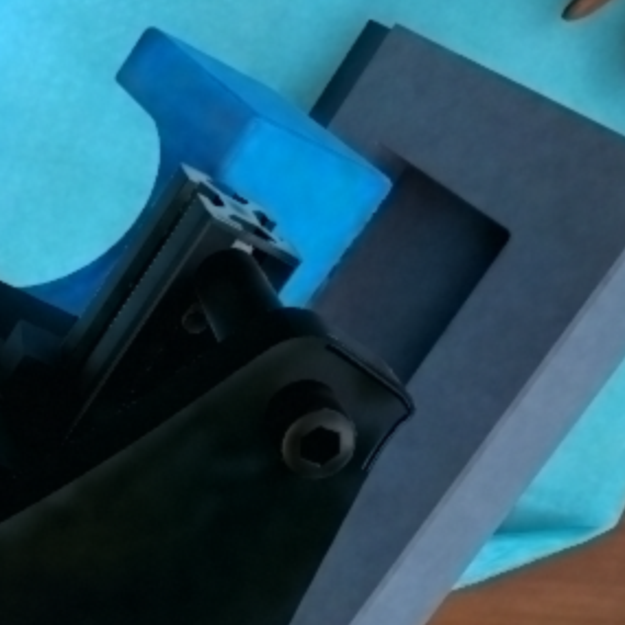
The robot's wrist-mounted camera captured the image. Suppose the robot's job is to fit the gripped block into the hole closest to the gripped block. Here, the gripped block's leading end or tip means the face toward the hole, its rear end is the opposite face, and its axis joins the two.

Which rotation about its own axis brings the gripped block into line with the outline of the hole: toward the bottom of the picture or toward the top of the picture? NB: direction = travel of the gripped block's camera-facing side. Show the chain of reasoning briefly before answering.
Across its leading end, its midline runs from (118, 426) to (330, 132)
Matched to the hole, that would run from (120, 431) to (326, 129)
So it's rolled about 2° toward the bottom of the picture
=> Up

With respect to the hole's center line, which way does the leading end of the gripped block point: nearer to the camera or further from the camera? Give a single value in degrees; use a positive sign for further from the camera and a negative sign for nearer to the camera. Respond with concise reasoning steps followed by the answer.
If it were straight, the gripped block would be seen about 46° from end-on
It's seen about 42° from end-on
Its rear end leans 46 - 42 = 4° nearer to the camera, so its leading end points further from the camera
=> +4

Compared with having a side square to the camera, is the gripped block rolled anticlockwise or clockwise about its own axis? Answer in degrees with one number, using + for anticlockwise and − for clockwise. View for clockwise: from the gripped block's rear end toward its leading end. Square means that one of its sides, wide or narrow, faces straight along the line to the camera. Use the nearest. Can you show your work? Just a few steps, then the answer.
Across its leading end, its midline runs from (118, 426) to (330, 132)
Square to the camera, that would run from (163, 476) to (273, 108)
So it's rolled about 24° clockwise
=> -24

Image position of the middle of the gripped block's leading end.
(220, 284)

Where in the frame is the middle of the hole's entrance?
(336, 329)

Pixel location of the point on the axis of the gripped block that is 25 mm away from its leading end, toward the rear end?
(105, 243)

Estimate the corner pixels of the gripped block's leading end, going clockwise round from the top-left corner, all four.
(273, 88), (398, 184), (161, 502), (81, 362)

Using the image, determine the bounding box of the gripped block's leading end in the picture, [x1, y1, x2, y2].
[81, 88, 398, 502]

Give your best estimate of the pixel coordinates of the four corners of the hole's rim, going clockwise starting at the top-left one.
(374, 138), (513, 233), (293, 544), (197, 405)

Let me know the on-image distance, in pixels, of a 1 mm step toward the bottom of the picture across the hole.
6.0

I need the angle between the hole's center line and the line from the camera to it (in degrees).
39°

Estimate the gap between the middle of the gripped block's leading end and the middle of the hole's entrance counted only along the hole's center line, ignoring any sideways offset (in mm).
28.5 mm

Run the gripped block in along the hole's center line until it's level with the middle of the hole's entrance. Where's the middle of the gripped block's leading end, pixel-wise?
(336, 325)
